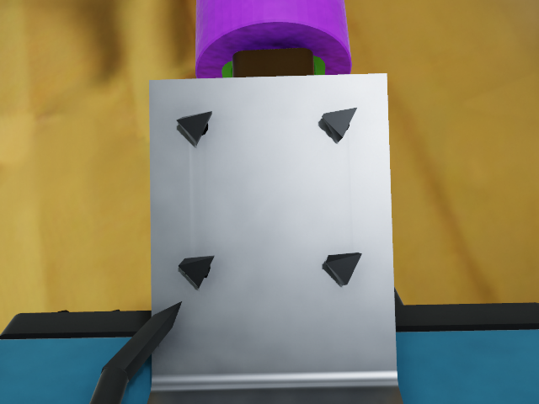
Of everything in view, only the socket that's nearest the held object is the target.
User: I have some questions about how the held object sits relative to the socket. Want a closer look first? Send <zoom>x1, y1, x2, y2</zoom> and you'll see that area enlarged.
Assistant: <zoom>220, 0, 380, 160</zoom>
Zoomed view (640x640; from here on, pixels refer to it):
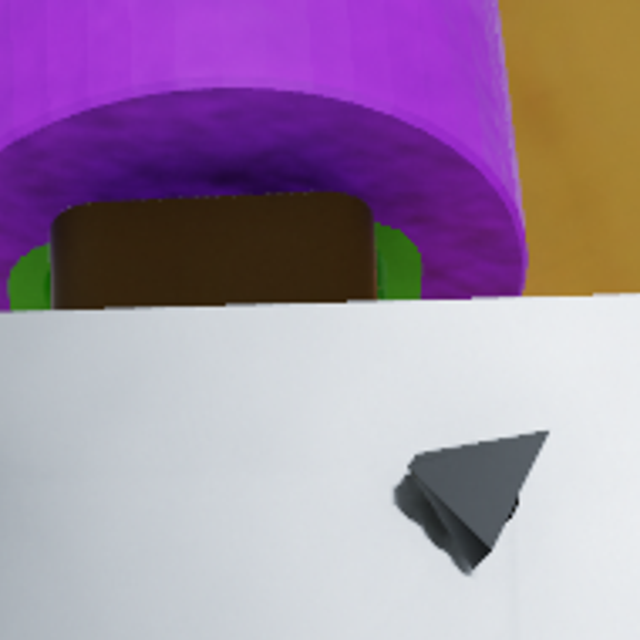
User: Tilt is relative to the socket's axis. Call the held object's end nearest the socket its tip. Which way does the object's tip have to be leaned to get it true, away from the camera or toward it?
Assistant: Away
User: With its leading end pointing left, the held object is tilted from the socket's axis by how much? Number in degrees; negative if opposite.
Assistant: -1
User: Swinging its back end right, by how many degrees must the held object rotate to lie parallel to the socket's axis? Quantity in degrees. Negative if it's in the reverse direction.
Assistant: 1
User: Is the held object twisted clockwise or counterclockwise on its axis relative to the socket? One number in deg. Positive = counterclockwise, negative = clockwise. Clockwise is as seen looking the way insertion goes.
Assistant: 0
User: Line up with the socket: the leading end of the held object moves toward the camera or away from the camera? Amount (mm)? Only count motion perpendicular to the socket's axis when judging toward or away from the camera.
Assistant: 10.9 mm away
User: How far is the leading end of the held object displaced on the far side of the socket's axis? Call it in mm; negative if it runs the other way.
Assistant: -10.9
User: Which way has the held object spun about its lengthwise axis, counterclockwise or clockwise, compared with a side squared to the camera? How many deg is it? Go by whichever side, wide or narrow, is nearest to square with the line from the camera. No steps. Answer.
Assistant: 1 deg counterclockwise
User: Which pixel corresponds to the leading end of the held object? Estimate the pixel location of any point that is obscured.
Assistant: (212, 234)
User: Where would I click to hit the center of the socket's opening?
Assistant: (215, 297)
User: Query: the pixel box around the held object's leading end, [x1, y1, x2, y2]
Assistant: [50, 190, 373, 276]
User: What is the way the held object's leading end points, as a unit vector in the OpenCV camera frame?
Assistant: [-0.02, -0.95, 0.30]
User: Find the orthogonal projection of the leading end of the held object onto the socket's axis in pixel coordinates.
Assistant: (217, 322)
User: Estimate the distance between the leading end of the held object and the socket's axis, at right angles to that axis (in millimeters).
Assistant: 10.9
